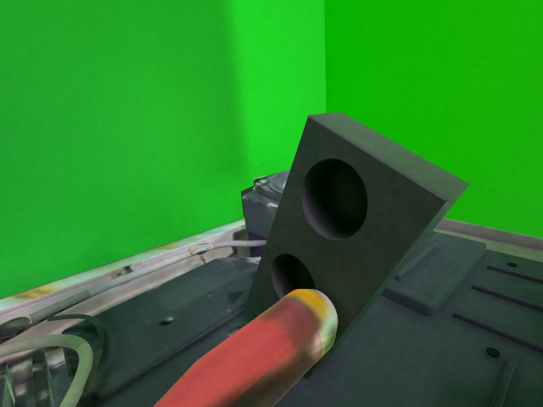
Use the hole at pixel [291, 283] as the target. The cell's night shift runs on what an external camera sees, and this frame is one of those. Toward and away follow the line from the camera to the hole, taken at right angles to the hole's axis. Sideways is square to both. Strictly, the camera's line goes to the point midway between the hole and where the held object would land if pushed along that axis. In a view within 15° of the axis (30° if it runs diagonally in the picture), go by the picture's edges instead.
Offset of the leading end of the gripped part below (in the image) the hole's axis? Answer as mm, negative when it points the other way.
17.0
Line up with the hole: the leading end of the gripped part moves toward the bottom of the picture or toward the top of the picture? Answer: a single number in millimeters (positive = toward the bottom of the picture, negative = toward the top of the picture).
-17.0
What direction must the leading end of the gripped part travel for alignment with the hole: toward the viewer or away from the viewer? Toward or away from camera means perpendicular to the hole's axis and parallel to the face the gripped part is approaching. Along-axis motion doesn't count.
Away
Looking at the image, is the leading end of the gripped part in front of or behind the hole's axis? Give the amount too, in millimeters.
7.9 mm in front
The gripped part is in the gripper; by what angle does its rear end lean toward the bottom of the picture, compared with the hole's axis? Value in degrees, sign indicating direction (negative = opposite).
1
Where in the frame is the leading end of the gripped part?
[319, 310]
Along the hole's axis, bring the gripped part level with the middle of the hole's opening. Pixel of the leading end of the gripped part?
[320, 309]
